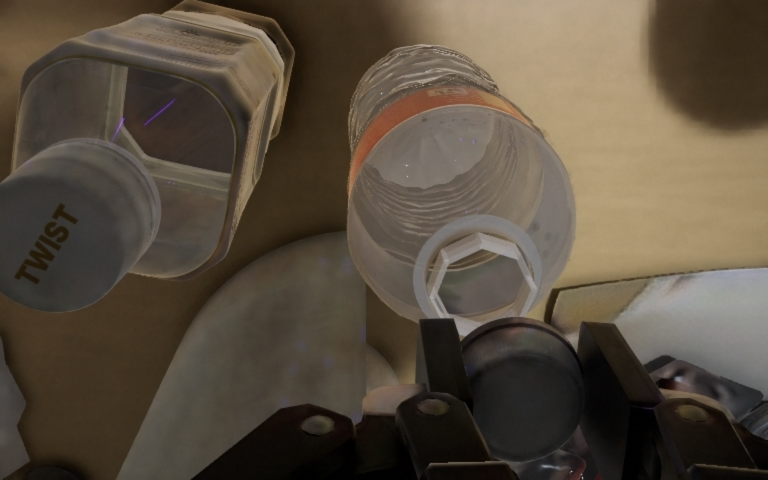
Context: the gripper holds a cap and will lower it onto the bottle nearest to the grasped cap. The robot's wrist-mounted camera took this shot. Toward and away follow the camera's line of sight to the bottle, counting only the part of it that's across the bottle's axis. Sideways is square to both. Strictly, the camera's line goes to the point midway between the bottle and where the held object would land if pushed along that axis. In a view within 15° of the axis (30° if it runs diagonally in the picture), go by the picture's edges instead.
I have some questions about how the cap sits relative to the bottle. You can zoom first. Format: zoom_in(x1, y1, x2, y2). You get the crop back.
zoom_in(280, 110, 650, 480)
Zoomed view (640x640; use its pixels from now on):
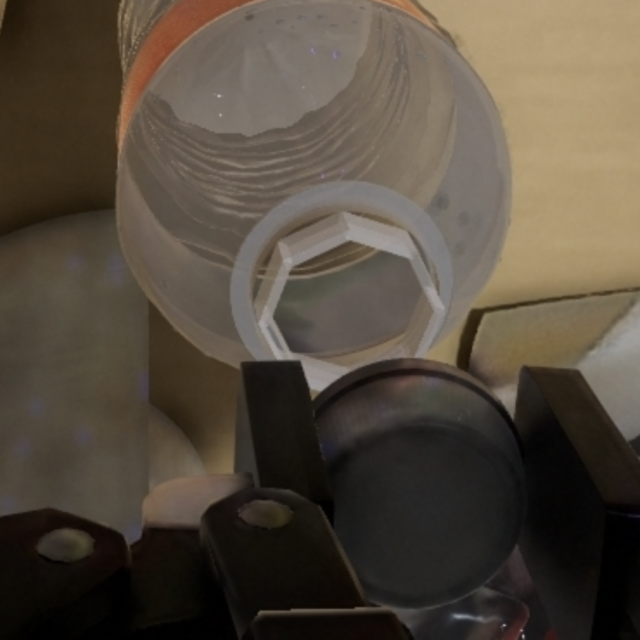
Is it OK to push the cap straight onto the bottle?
Not yet. Swing the cap's rear end 3° farther from the camera, pivoting on its leading end. Move the cap 13.6 mm closer to the camera. Then guide it straight on.
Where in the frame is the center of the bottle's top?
(351, 317)
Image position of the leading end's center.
(402, 469)
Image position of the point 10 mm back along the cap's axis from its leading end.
(416, 510)
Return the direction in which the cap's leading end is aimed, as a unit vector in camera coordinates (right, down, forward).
[-0.01, -0.31, 0.95]
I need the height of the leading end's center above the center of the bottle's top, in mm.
17.2
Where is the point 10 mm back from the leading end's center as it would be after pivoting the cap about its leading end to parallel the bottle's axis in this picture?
(418, 513)
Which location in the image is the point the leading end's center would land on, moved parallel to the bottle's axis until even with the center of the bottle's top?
(379, 404)
